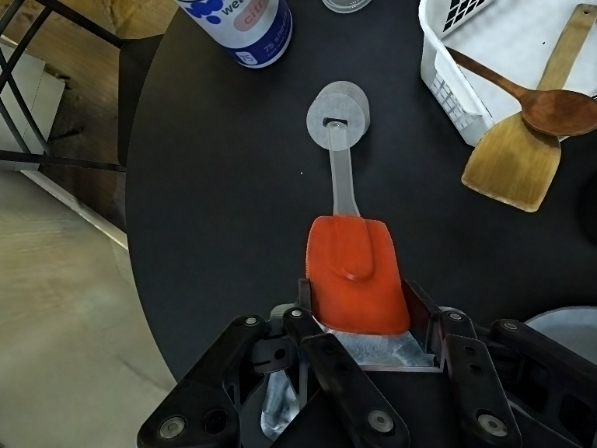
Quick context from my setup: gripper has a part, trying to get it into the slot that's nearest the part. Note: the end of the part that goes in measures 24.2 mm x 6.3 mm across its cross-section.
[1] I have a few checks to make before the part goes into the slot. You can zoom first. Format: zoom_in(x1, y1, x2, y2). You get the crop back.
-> zoom_in(280, 80, 380, 180)
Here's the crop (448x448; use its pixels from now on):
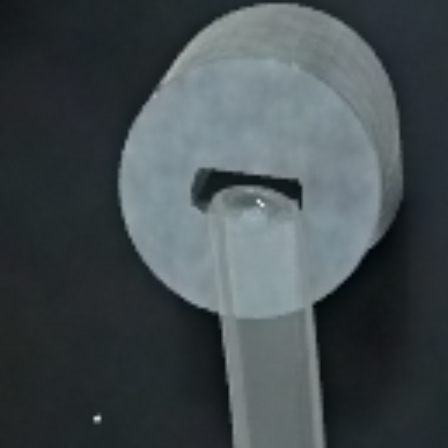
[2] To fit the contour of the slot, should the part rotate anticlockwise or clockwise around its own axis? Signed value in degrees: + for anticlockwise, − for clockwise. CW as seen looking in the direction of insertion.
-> 3
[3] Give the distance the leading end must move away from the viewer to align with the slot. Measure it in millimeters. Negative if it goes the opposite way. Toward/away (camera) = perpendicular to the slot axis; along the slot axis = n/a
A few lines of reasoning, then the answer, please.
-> Leading end at (250, 193), slot at (246, 196)
Gap along the axis ≈ 3.1 mm
Pushed straight in, it lands at (253, 188)
Its miss has a component of 9.6 px toward the viewer
Scale that way ≈ 3.77 px/mm
Offset = 9.6 / 3.77 = 2.5 mm
So: 2.5
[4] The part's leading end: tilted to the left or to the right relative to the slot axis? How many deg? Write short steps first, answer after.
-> Leading end at (250, 193)
50 mm back along its center line: (263, 285)
If it were straight, that would be at (211, 279)
The difference has a component of 49.4 px to the right
At about 4.35 px/mm, that's 49.4 / 4.35 = 11.4 mm
Its rear end leans asin(11.4 / 50) = 13° that way, so its leading end points to the left
So: Left, 13 deg
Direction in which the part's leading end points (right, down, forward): [0.04, -0.69, 0.73]
